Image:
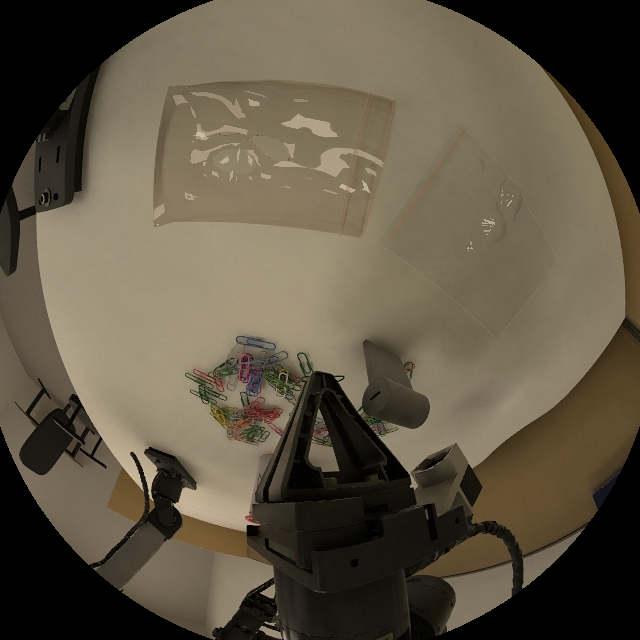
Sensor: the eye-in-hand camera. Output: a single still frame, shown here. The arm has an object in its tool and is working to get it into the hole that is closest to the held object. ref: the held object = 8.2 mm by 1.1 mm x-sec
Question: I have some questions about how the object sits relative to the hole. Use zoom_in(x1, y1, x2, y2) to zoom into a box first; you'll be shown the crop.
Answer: zoom_in(300, 340, 400, 440)
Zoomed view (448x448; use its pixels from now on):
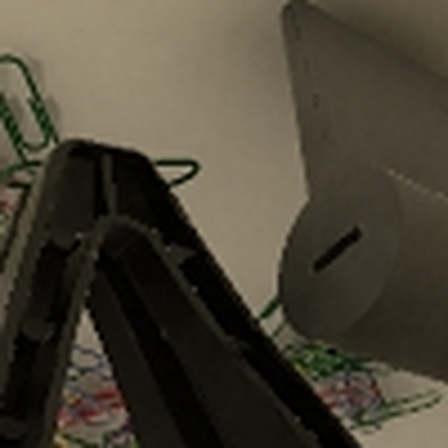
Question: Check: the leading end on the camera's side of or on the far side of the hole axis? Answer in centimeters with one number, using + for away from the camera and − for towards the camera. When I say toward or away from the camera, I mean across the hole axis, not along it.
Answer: +2.56
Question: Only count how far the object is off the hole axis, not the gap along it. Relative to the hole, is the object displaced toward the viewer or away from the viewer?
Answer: Away from the viewer
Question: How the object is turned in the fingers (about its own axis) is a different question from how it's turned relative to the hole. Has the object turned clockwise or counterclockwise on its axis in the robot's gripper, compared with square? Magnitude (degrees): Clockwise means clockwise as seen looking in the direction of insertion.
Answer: Hard to tell from this view: somewhere between 16° clockwise and 12° counterclockwise. A closer look or another angle would help.
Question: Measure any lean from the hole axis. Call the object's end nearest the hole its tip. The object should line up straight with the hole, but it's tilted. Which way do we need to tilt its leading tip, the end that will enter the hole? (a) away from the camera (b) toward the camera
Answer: b
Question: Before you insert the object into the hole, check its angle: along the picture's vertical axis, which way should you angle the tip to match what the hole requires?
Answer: Down
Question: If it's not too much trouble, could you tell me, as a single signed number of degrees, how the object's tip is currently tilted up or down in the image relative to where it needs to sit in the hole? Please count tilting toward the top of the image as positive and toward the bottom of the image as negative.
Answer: +20°
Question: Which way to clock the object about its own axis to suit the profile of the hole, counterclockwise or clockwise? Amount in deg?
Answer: Can't tell exactly from this view: probably between 8° clockwise and 20° counterclockwise. I'd look again from closer, or from another side.
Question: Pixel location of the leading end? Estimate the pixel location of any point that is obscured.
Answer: (195, 173)
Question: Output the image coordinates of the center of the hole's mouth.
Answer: (336, 250)
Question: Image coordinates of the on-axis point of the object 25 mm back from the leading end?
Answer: (42, 176)
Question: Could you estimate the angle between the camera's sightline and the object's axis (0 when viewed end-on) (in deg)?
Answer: 54°
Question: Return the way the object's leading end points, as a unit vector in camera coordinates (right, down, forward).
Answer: [0.86, 0.11, 0.50]
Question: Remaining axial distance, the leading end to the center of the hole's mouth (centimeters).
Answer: 0.98 cm
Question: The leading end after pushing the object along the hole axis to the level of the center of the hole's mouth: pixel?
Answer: (248, 196)
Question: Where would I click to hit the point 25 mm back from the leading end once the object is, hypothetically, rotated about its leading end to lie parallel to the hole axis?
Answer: (46, 106)
